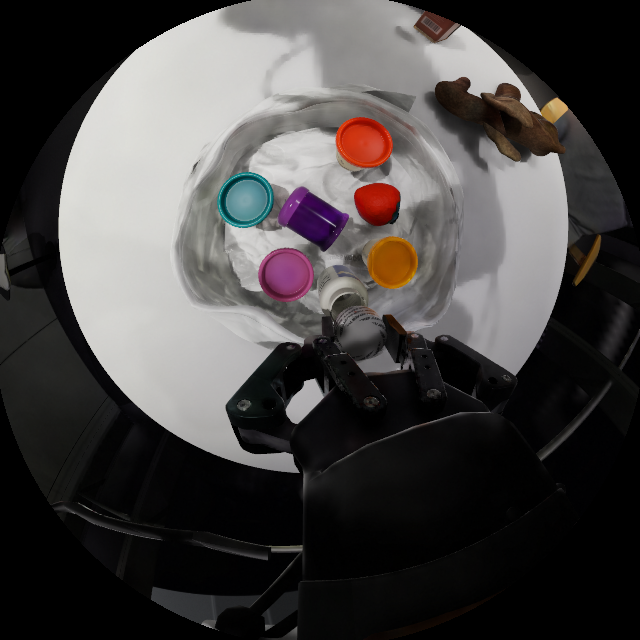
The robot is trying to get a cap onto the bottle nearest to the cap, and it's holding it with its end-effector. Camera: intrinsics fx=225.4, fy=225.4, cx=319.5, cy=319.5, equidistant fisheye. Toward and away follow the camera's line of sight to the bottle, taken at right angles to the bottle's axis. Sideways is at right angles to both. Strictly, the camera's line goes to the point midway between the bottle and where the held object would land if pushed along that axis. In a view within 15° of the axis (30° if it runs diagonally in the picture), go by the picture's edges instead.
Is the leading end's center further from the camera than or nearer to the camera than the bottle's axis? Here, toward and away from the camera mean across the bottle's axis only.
Further
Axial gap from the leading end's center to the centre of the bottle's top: 19.3 mm
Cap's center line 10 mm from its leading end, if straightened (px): [359, 333]
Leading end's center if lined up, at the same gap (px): [353, 320]
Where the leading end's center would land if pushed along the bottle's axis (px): [352, 316]
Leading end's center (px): [356, 327]
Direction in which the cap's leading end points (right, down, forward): [-0.03, -0.45, 0.89]
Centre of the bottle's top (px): [349, 310]
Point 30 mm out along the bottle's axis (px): [356, 326]
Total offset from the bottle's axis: 6.7 mm
